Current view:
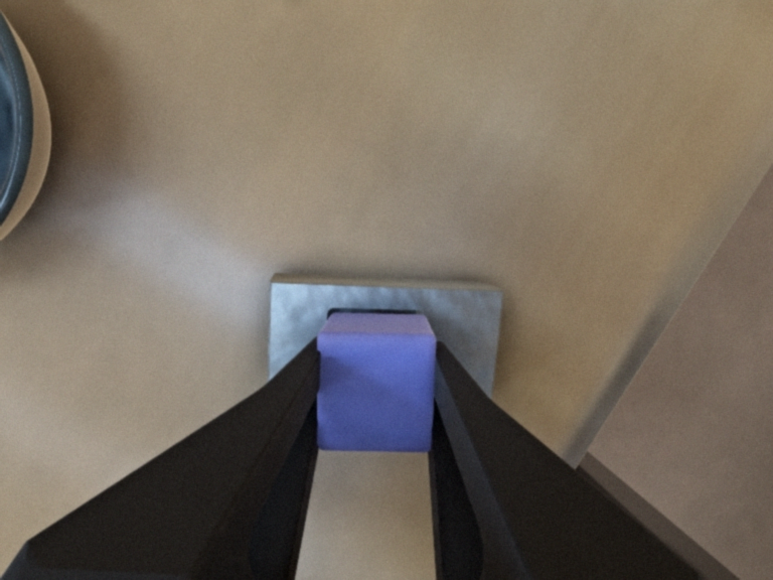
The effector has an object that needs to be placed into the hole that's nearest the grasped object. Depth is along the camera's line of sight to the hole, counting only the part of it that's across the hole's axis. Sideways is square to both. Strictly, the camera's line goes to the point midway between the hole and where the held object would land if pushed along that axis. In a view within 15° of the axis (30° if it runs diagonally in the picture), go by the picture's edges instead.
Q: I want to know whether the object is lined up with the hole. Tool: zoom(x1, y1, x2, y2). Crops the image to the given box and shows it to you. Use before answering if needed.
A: zoom(300, 270, 490, 460)
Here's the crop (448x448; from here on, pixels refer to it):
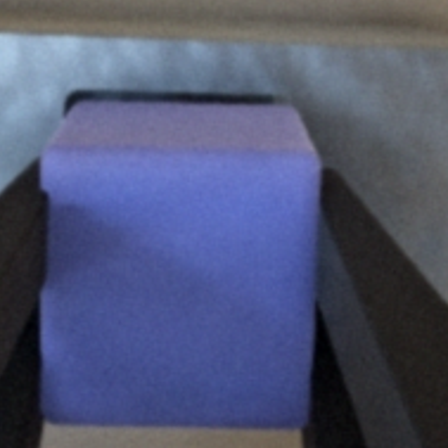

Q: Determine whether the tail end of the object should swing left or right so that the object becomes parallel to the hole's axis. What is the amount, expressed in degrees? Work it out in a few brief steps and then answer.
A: Leading end at [182, 216]
20 mm back along its center line: [179, 273]
If it were straight, that would be at [210, 277]
The difference has a component of 27.0 px left
At about 9.29 px/mm, that's 27.0 / 9.29 = 2.9 mm
Its tail end leans asin(2.9 / 20) = 8° that way, so its leading end points right
=> right, 8°

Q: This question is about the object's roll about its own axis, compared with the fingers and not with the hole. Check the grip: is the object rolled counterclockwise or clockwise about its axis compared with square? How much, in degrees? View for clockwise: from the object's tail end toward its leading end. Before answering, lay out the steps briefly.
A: Across its leading end, its midline runs from [71, 214] to [293, 219]
Square in the fingers, that would run from [71, 210] to [293, 223]
So it's rolled about 2° counterclockwise
=> counterclockwise, 2°

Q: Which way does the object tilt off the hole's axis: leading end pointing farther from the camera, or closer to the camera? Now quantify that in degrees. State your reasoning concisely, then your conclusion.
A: Leading end at [182, 216]
20 mm back along its center line: [179, 273]
If it were straight, that would be at [210, 277]
The difference has a component of 15.9 px closer to the camera
At about 8.6 px/mm, that's 15.9 / 8.6 = 1.8 mm
Its tail end leans asin(1.8 / 20) = 5° that way, so its leading end points farther from the camera
=> farther, 5°

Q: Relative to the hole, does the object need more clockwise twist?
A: Yes.

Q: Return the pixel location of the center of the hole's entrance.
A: [175, 211]

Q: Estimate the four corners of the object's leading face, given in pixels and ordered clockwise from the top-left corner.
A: [72, 98], [298, 103], [289, 331], [70, 326]

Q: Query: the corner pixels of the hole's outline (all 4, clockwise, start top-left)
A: [65, 88], [295, 95], [277, 323], [54, 326]

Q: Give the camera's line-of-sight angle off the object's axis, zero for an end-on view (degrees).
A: 18°

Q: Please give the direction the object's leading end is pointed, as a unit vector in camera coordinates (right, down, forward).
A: [0.00, -0.14, 0.99]

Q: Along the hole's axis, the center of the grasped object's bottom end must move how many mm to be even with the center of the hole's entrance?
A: 3.2 mm

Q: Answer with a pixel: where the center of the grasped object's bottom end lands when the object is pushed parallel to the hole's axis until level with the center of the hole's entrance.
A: [179, 208]
